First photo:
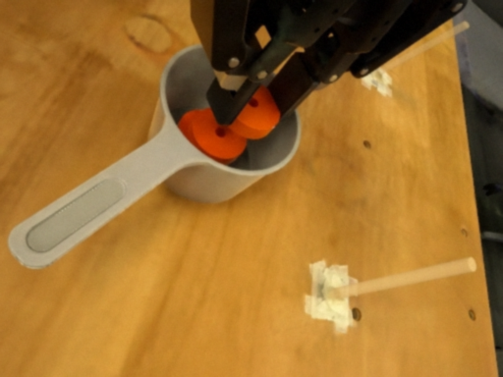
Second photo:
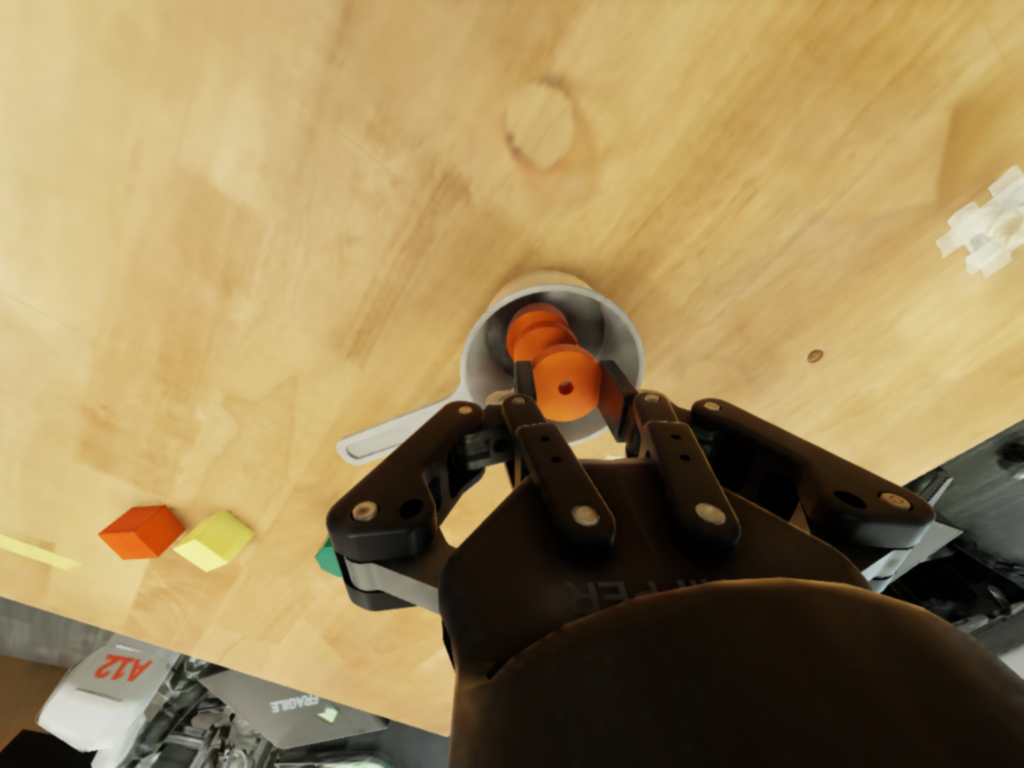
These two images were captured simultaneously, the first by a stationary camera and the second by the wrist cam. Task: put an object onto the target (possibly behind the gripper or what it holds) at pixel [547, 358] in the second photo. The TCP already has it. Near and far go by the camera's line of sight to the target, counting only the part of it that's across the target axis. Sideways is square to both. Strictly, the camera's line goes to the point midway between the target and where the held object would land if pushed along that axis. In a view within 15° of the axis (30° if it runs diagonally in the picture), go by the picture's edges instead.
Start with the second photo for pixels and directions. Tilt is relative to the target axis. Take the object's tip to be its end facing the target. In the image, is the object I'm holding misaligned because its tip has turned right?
No

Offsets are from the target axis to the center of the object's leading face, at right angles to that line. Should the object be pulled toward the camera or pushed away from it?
pulled

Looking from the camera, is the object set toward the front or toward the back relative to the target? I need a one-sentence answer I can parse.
It is set toward the back.

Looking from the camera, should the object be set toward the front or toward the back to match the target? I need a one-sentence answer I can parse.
It should be set toward the front.

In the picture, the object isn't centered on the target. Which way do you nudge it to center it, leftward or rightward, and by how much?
Leftward, 5.9 mm

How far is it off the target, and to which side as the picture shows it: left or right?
5.9 mm to the right

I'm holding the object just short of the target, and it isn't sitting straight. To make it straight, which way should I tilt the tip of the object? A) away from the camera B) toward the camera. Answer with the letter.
B

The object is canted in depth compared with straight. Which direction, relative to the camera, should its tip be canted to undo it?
Toward the camera
